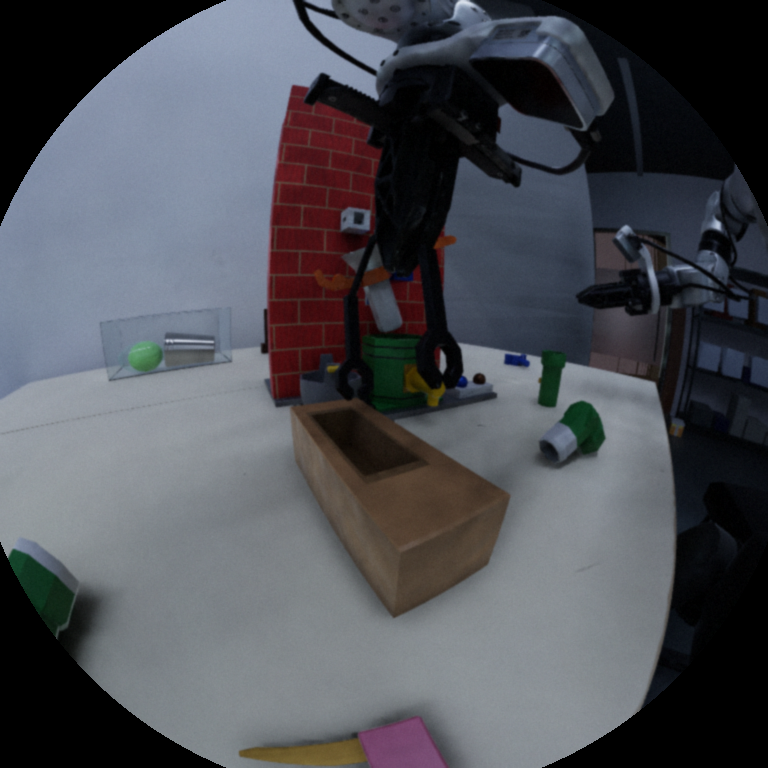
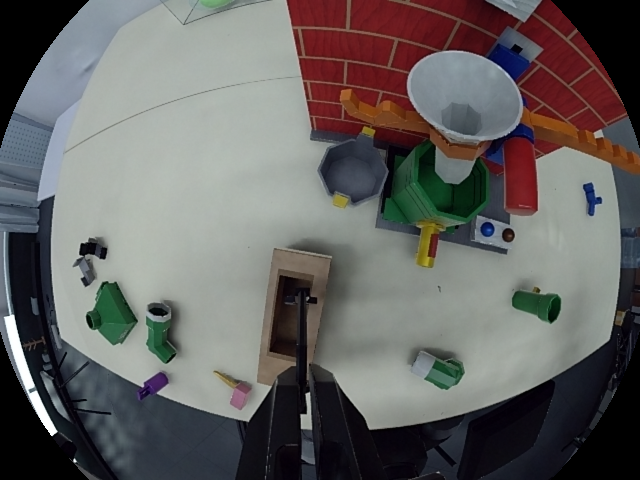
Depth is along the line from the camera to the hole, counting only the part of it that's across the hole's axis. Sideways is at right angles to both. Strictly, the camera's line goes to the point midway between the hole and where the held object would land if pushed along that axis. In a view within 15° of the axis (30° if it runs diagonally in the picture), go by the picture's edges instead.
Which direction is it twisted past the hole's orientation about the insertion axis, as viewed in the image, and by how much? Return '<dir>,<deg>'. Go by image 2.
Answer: counterclockwise,8

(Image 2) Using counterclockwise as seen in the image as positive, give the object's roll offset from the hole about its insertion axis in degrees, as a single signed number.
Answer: 8

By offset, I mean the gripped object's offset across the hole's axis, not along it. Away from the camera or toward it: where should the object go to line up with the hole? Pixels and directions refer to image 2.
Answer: Toward it

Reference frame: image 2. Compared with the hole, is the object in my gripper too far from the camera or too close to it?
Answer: It's too far from the camera.

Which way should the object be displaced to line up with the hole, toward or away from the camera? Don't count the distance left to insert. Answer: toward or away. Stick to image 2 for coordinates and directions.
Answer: toward

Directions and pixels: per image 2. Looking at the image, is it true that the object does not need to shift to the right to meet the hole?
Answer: Yes

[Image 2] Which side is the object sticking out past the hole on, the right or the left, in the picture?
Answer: right

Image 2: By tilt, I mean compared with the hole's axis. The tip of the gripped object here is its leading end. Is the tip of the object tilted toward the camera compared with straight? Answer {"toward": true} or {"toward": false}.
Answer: {"toward": false}
